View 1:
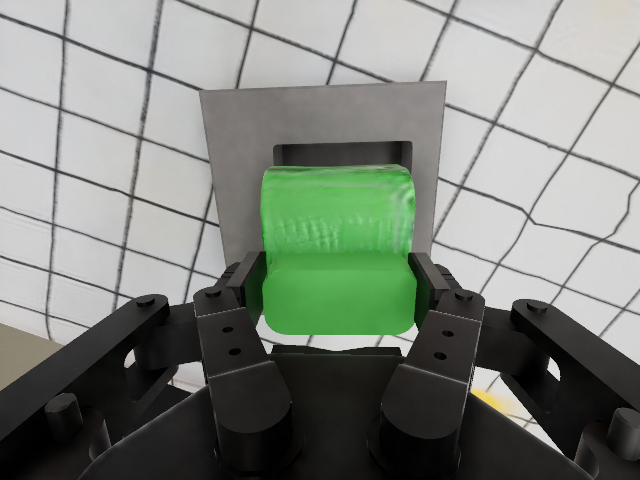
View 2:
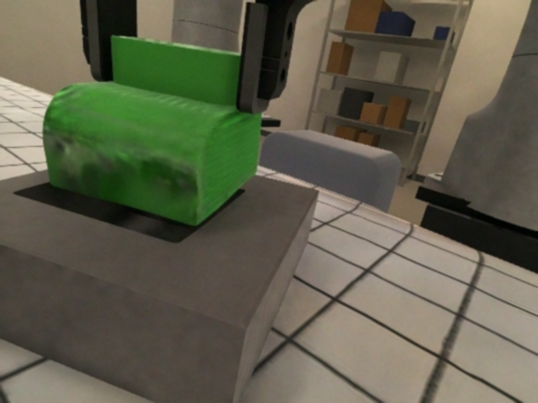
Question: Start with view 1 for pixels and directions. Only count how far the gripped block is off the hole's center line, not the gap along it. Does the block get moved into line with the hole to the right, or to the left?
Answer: right
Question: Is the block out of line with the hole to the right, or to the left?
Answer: left
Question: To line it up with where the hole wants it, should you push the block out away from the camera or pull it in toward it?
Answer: Pull in
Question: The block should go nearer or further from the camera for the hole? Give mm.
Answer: Nearer, 8 mm.
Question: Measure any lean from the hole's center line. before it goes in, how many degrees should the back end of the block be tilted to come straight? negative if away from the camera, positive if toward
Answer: -5°
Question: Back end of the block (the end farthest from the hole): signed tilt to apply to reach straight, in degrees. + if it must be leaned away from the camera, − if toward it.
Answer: 5°
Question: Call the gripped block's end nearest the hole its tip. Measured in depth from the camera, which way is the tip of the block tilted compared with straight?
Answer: Away from the camera
